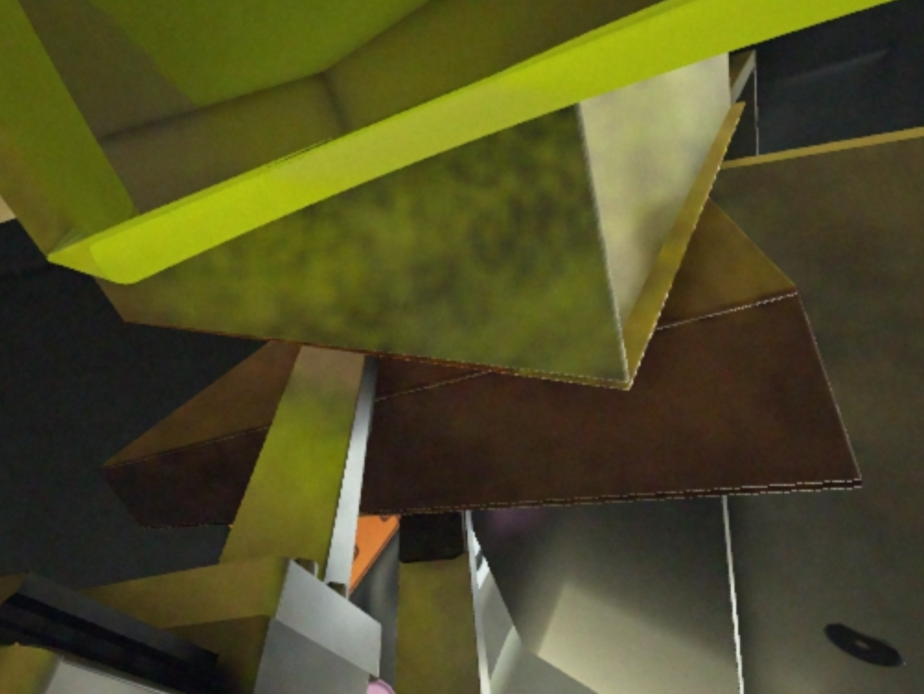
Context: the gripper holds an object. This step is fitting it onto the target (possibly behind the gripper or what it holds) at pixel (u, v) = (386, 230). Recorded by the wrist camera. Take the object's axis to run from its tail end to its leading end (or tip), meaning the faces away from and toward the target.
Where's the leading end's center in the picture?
[377, 314]
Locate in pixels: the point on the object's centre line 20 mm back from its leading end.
[397, 348]
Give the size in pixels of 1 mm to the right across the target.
2.2
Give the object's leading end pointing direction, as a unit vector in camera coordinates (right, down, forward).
[-0.48, -0.86, -0.19]
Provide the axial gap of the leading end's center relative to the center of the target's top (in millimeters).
36.6
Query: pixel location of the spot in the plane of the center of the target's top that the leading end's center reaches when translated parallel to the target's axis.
[347, 245]
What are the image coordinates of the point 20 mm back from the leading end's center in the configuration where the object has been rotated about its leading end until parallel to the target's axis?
[392, 347]
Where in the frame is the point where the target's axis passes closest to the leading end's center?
[413, 300]
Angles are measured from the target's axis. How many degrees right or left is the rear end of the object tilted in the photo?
7° right.
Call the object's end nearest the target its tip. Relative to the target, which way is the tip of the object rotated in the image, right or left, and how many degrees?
Left, 7 degrees
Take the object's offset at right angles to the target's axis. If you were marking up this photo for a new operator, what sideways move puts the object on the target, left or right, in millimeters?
Right, 18.6 mm
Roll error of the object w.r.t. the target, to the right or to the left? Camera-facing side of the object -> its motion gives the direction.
right
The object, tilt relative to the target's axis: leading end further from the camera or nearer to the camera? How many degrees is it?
11° further
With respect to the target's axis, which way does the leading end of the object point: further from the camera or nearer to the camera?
further
